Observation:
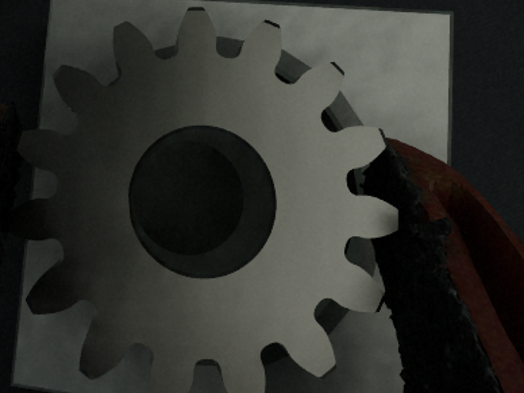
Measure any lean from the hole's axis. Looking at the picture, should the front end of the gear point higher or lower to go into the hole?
higher
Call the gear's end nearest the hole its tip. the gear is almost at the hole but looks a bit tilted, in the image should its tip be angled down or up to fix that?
its tip should be angled up.
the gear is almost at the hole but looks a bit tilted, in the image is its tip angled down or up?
its tip is angled down.
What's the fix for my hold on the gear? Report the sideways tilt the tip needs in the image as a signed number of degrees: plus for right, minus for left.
10°
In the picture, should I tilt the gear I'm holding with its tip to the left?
No
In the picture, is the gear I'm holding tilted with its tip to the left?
Yes
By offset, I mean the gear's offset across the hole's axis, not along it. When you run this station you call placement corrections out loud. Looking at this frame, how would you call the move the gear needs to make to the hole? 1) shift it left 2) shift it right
2
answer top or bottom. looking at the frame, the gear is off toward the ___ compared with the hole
top
